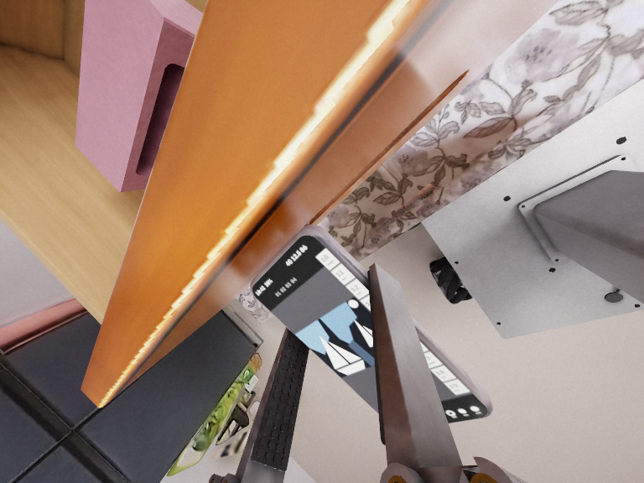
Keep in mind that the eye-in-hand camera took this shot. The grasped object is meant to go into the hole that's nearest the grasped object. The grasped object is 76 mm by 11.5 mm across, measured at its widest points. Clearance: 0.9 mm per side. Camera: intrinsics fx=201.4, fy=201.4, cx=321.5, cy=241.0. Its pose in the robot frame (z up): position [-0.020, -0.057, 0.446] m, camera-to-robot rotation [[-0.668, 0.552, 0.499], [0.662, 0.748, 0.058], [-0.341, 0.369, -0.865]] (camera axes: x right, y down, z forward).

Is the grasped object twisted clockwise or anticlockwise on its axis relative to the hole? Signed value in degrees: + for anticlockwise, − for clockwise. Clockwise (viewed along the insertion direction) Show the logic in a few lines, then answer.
Across its leading end, its midline runs from [251, 281] to [304, 224]
Matched to the hole, that would run from [252, 280] to [303, 225]
So it's rolled about 1° clockwise
=> -1

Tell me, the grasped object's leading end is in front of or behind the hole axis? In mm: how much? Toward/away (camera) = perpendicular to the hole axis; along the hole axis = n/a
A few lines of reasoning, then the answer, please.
Leading end at [274, 256], hole at [159, 129]
Gap along the axis ≈ 103.7 mm
Pushed straight in, it lands at [161, 131]
Its miss has a component of 3.4 px away from the viewer
Scale that way ≈ 1.41 px/mm
Offset = 3.4 / 1.41 = 2.4 mm
=> behind, 2.4 mm

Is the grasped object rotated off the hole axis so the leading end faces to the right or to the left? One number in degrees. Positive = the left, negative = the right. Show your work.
Leading end at [274, 256]
50 mm back along its center line: [329, 308]
If it were straight, that would be at [325, 312]
The difference has a component of 4.9 px to the right
At about 1.54 px/mm, that's 4.9 / 1.54 = 3.2 mm
Its tail end leans asin(3.2 / 50) = 4° that way, so its leading end points to the left
=> 4

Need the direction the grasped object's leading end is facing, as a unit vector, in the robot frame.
[0.05, -1.00, 0.04]

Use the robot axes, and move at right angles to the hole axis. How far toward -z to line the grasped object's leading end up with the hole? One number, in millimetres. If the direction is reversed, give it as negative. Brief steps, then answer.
Move to the right ≈ 0.4 mm, along [-0.74, 0.00, -0.68]
Move away from the viewer ≈ -2.4 mm, along [0.68, 0.00, -0.74]
z: 0.4 × -0.68 + -2.4 × -0.74 = 1.5 mm
=> -1.5

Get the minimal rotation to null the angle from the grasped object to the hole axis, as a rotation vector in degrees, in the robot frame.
[2, 0, -3]

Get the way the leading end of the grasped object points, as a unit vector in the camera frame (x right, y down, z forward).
[-0.71, -0.70, -0.07]

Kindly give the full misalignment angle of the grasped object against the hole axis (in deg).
4°
